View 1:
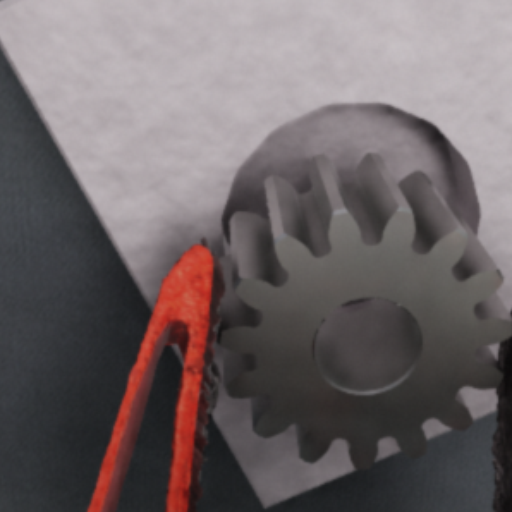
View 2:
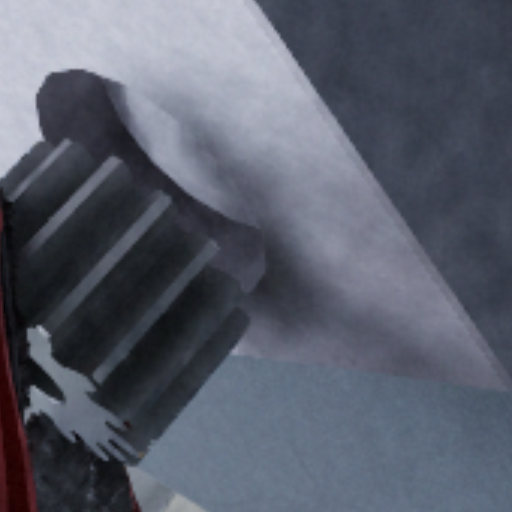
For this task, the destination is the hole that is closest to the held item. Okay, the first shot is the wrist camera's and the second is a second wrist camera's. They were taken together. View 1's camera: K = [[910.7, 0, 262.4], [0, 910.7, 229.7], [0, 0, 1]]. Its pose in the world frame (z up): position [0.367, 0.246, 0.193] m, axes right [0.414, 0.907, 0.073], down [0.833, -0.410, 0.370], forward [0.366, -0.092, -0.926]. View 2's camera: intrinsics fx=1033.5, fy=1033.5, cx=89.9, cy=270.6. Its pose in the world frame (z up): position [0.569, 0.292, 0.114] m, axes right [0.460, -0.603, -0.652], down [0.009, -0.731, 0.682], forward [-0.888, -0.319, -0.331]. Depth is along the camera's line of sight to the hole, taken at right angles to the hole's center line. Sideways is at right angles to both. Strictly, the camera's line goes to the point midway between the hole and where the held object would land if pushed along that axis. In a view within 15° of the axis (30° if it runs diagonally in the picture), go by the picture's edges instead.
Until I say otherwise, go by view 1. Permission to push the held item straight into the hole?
Not yet. Shift the held item 4.1 mm right and 3.0 mm toward the camera. Then slide it straight in.
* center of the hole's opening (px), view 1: (351, 229)
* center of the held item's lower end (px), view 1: (343, 272)
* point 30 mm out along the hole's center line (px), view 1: (386, 306)
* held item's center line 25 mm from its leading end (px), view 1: (367, 345)
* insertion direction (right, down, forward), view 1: [-0.07, -0.37, 0.93]
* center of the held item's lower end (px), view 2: (136, 244)
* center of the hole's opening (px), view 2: (145, 188)
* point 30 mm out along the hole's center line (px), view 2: (13, 324)
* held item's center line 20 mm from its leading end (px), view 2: (49, 339)
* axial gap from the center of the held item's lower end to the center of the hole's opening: 8.3 mm
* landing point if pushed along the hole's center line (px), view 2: (170, 207)
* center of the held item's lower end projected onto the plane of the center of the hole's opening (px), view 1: (336, 252)
